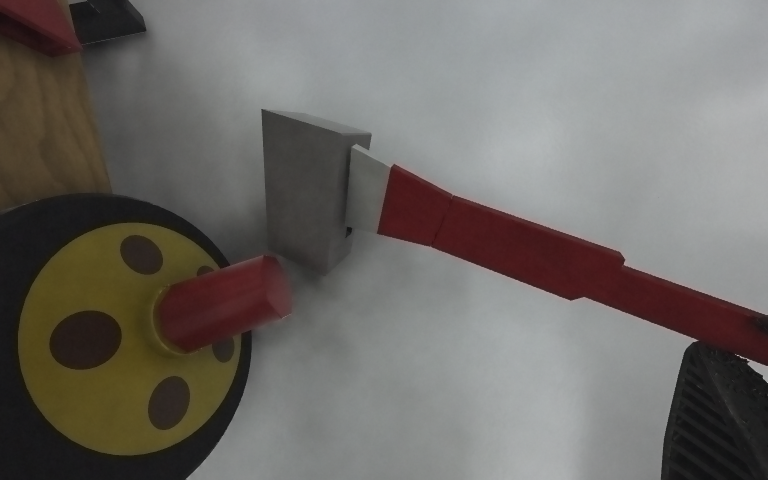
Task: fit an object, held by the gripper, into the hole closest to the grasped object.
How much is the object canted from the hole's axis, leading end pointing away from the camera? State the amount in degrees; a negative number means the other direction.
-4
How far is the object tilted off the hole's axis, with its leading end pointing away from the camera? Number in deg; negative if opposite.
-4
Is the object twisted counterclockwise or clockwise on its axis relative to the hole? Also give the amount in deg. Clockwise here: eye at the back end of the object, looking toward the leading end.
Counterclockwise, 11°
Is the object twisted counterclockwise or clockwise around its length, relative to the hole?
Counterclockwise
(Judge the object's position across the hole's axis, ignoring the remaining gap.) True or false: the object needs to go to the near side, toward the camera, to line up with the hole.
False
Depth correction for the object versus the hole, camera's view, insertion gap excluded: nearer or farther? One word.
farther
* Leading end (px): [349, 189]
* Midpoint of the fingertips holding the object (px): [743, 334]
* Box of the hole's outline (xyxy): [345, 157, 364, 238]
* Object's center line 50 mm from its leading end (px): [509, 247]
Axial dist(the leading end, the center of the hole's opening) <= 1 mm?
Yes
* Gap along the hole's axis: 1.0 mm
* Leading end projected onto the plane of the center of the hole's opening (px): [346, 188]
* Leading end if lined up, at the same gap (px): [356, 201]
